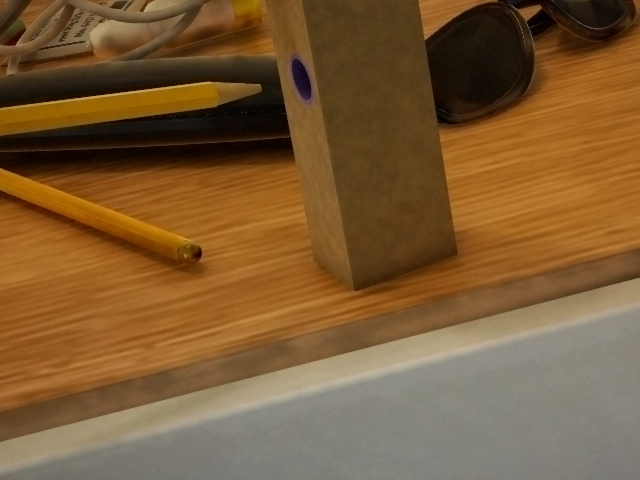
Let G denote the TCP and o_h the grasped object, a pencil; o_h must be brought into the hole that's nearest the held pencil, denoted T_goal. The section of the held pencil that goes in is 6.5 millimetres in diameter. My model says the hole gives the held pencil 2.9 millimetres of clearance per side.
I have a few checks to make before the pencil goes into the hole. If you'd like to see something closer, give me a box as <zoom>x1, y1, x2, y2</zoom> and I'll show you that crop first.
<zoom>150, 0, 340, 190</zoom>
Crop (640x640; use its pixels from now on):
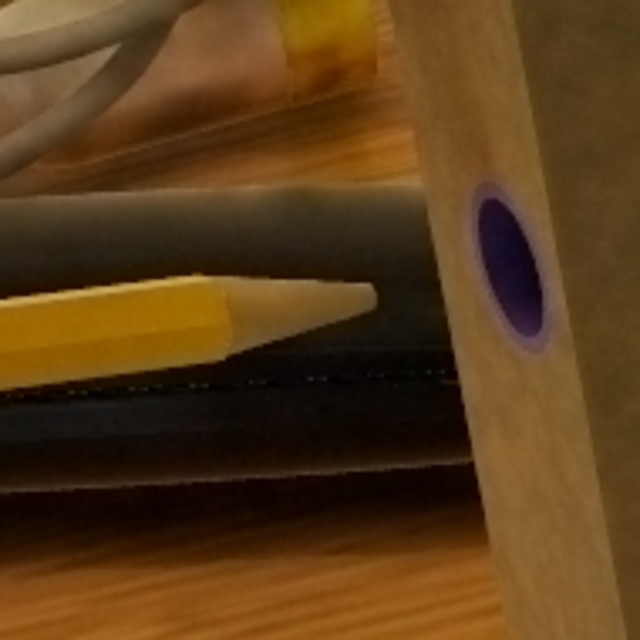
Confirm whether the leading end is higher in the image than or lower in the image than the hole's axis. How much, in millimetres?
Higher, 1 mm
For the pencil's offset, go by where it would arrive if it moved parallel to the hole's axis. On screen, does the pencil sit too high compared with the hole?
Yes
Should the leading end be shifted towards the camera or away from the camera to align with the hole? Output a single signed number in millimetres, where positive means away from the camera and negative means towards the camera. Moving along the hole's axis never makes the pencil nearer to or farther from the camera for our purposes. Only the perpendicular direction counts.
+1
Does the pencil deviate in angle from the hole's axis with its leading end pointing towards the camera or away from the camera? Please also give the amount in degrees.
Away, 7°
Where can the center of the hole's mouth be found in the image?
[510, 267]
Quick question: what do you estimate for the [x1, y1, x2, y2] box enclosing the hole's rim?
[478, 197, 543, 338]
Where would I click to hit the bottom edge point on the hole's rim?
[533, 338]
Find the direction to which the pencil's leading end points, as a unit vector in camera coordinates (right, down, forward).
[0.88, -0.15, 0.45]
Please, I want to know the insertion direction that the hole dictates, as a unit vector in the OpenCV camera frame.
[0.89, -0.31, 0.33]
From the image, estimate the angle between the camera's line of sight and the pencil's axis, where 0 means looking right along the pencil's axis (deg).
64°
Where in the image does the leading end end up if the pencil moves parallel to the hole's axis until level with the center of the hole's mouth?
[511, 252]
